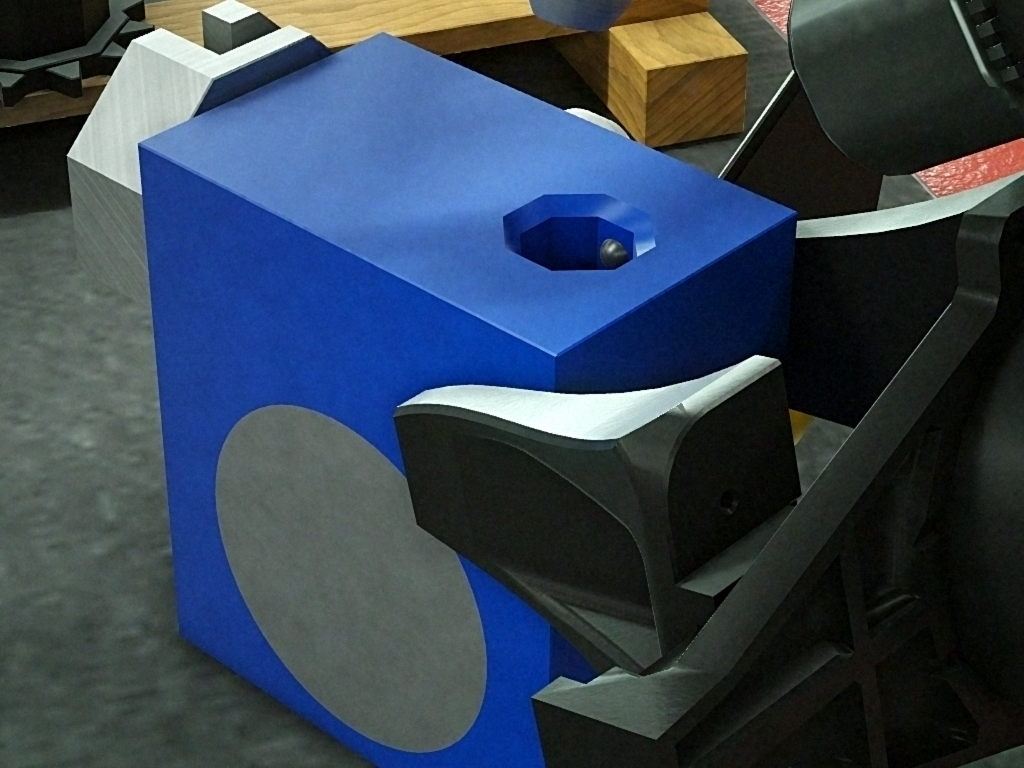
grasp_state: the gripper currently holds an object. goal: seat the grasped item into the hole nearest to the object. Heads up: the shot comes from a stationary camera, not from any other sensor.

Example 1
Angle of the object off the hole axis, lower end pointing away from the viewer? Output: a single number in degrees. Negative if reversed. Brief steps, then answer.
If it were straight, the object would be seen about 64° from end-on
It's seen about 78° from end-on
Its back end leans 78 - 64 = 14° away from the viewer, so its lower end points toward the viewer
Answer: -14

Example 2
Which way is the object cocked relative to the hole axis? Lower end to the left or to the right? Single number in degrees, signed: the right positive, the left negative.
-10

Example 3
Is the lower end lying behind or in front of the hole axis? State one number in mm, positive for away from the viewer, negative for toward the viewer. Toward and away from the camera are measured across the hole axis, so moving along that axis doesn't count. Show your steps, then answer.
Lower end at (571, 20), hole at (579, 231)
Gap along the axis ≈ 33.1 mm
Pushed straight in, it lands at (568, 224)
Its miss has a component of 7.1 px away from the viewer
Scale that way ≈ 3.42 px/mm
Offset = 7.1 / 3.42 = 2.1 mm
Answer: +2.1

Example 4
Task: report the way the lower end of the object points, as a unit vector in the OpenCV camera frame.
[-0.19, 0.92, 0.34]

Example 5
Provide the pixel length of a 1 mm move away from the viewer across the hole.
3.4

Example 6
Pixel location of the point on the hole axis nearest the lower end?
(582, 27)

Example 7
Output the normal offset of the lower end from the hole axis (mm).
2.6 mm
